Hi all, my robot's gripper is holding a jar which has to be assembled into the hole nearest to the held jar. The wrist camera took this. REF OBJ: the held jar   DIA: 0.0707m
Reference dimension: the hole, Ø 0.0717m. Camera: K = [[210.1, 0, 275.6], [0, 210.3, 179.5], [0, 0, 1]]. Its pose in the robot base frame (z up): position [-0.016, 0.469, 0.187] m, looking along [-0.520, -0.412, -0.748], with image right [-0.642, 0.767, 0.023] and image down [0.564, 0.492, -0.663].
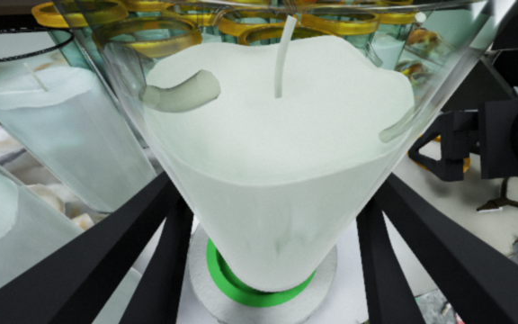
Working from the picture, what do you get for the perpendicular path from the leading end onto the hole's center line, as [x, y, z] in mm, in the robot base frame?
[3.4, -6.5, 0.0]

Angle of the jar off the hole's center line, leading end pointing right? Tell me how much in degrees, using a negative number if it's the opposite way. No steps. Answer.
0.1
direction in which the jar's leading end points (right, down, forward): [-0.03, 0.57, 0.82]
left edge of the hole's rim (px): (216, 244)

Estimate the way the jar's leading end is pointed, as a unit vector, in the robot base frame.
[-0.09, -0.08, -0.99]
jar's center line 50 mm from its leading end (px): (274, 203)

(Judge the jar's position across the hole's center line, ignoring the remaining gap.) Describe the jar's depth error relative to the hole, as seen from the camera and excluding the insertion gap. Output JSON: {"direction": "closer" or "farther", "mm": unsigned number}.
{"direction": "closer", "mm": 1.8}
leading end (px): (273, 237)

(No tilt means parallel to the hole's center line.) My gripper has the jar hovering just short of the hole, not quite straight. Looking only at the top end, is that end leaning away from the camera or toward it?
Toward the camera.

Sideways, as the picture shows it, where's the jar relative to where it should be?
Too far right

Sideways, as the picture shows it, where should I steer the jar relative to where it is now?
Further left

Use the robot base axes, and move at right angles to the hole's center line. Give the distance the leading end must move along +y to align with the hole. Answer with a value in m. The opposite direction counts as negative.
-0.0065
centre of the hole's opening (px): (263, 243)
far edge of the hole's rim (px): (263, 204)
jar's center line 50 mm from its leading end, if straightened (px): (274, 194)
